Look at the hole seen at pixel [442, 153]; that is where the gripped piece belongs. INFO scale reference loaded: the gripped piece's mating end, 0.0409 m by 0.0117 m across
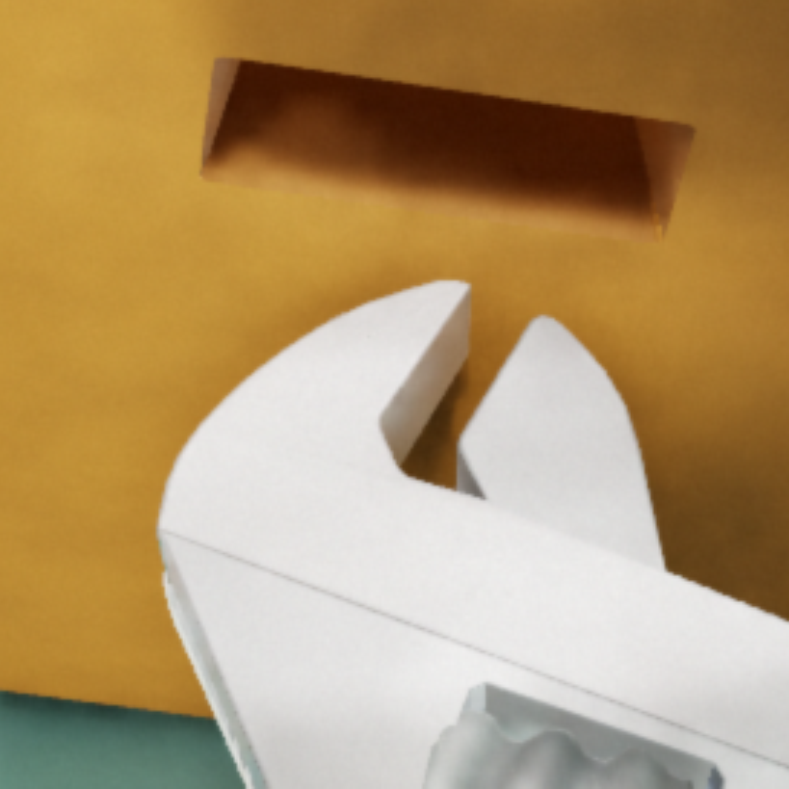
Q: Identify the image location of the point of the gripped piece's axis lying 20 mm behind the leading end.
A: (431, 501)

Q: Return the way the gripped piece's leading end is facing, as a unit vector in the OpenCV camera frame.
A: [0.05, -0.69, 0.72]

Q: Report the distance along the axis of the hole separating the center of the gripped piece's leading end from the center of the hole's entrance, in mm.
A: 2.4

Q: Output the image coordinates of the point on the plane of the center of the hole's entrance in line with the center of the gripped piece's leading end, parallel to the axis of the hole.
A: (437, 299)

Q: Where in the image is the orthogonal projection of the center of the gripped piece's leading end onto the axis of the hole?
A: (442, 167)

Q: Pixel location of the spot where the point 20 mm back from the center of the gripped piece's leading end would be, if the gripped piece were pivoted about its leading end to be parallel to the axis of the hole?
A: (431, 463)

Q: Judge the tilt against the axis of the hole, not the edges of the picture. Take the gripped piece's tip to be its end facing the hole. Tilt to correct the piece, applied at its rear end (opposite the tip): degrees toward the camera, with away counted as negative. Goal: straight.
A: 13°

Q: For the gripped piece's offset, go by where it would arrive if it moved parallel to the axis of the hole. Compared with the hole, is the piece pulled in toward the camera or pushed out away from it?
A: Pushed out

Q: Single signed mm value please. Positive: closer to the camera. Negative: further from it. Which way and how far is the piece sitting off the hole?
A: -15.3

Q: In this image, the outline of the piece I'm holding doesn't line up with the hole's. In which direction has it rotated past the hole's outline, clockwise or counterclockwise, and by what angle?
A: Counterclockwise, 8°.

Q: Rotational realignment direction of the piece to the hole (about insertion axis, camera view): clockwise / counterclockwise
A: clockwise
